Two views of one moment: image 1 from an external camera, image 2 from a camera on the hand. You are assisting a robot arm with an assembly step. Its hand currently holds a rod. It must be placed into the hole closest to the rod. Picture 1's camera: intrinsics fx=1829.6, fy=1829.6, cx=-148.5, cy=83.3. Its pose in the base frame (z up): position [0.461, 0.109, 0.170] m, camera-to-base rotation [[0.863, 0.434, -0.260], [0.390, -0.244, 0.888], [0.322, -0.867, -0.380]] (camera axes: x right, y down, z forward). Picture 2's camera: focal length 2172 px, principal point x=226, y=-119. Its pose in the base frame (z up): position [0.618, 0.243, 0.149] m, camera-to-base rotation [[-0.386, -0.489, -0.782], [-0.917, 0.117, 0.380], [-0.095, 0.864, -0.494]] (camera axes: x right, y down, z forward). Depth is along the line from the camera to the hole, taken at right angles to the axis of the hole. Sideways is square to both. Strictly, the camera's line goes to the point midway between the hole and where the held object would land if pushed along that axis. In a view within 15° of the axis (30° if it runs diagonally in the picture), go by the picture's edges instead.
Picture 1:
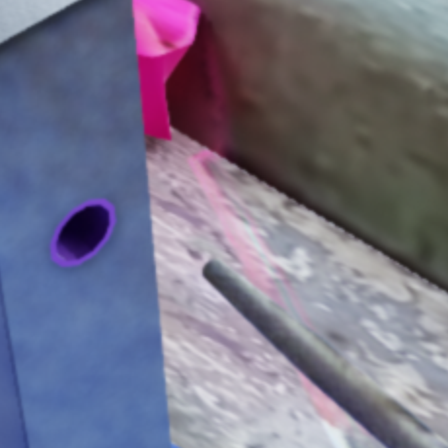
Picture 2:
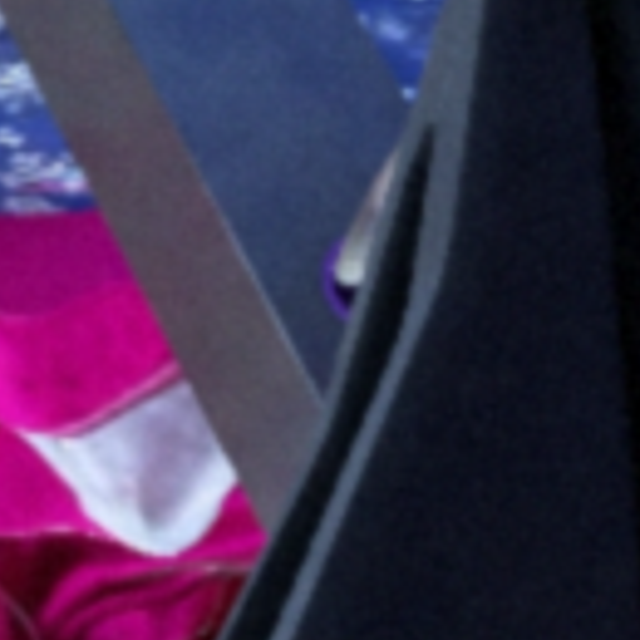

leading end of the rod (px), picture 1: x=207, y=264
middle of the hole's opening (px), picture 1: x=83, y=232
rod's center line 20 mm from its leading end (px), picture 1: x=328, y=369
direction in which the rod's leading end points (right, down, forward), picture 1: [-0.52, -0.50, 0.69]
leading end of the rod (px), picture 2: x=347, y=273
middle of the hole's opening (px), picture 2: x=374, y=279
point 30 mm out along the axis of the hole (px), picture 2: x=456, y=163
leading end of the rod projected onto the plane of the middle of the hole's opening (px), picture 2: x=314, y=323
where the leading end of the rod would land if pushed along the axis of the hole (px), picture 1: x=129, y=197
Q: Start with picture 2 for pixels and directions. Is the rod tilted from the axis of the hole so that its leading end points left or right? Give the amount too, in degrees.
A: 0 deg
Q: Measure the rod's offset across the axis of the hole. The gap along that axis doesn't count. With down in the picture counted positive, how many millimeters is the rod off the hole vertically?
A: 4.5 mm
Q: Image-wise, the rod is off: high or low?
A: Low
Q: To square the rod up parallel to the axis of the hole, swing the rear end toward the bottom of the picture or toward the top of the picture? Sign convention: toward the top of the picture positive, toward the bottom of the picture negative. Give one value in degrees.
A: 0
